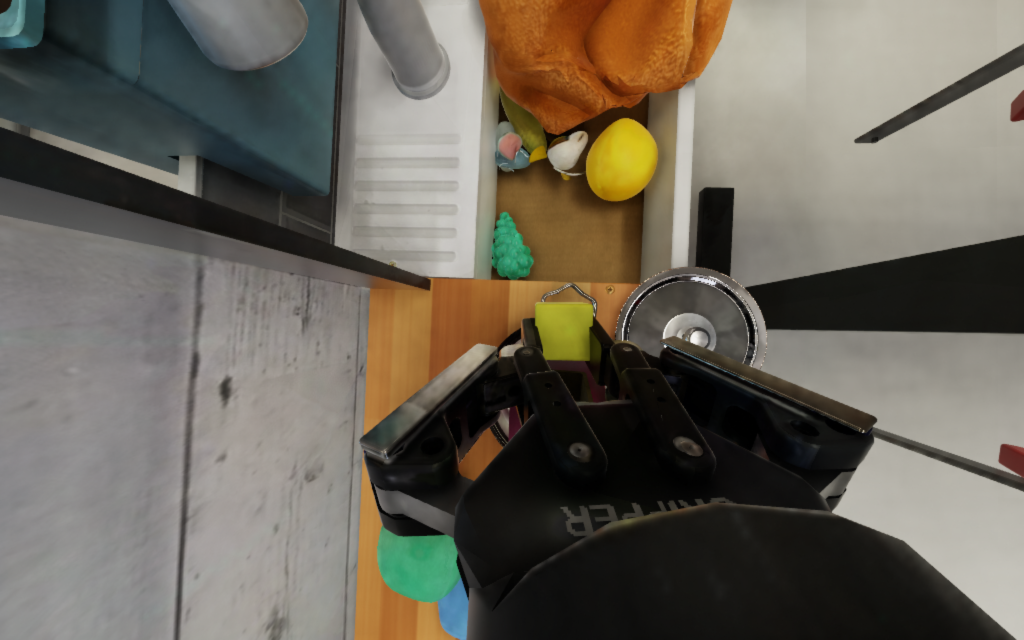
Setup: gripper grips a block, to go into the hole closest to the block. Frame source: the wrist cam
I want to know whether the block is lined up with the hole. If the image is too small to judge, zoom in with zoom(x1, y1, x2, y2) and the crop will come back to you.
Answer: zoom(460, 270, 640, 450)
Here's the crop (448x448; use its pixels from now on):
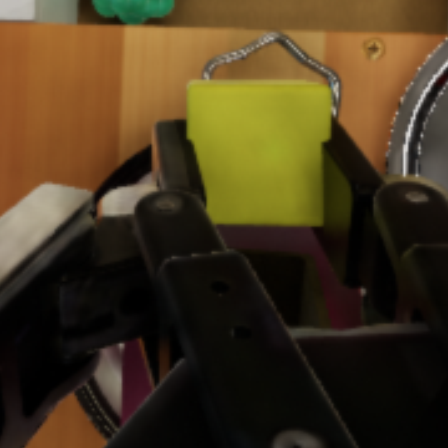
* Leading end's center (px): [251, 212]
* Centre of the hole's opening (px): [239, 284]
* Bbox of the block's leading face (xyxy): [185, 198, 329, 228]
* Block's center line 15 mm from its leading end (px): [252, 145]
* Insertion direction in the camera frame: [-0.02, 0.96, 0.28]
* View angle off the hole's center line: 62°

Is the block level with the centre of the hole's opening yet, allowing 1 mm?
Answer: No
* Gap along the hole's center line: 14 mm
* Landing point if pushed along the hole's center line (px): [246, 269]
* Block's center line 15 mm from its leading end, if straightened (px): [255, 148]

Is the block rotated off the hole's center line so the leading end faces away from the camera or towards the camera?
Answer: Towards

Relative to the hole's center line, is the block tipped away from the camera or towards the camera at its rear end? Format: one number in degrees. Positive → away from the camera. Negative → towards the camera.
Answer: 11

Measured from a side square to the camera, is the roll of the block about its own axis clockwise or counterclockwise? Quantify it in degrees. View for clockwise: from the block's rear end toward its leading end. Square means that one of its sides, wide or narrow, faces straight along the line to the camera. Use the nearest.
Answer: 5° counterclockwise

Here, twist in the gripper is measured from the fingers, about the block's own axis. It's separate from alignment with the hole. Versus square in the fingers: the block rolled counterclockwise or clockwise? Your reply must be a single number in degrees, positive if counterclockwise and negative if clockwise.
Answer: -6

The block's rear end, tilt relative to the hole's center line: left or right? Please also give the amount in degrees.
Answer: 3° left

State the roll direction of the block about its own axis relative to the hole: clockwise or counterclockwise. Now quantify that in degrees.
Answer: 2° counterclockwise

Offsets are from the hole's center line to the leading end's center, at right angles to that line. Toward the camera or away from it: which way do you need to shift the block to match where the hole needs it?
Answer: Toward

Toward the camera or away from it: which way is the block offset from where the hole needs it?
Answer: Away
